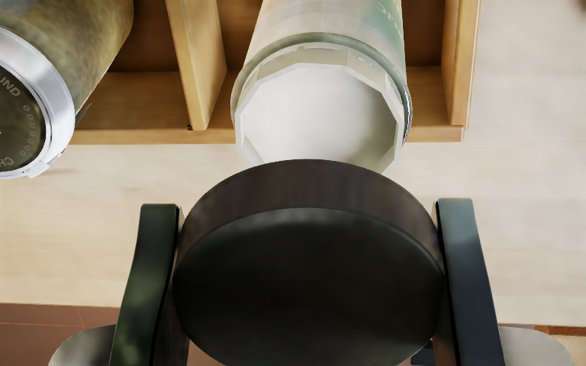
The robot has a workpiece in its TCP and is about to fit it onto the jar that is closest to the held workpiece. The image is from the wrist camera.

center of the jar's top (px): (318, 137)
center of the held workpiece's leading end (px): (308, 259)
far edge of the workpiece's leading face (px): (299, 337)
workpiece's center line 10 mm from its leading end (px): (307, 299)
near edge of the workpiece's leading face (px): (319, 158)
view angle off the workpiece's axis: 47°
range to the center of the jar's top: 17.9 cm
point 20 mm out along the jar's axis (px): (312, 187)
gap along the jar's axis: 50.8 mm
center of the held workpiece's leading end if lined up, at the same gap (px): (301, 284)
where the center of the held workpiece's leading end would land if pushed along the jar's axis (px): (323, 113)
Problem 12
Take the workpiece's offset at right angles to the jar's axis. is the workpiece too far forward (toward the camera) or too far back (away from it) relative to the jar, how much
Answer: too far forward, 7.5 mm
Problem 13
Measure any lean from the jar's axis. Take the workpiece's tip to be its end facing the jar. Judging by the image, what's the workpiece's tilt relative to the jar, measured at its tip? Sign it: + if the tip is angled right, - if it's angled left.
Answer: -4°
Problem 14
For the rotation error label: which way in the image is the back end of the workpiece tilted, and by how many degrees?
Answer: Right, 4°
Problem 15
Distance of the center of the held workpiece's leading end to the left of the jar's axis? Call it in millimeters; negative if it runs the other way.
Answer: -0.7
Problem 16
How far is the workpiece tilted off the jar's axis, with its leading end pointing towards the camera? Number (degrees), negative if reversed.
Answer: 1
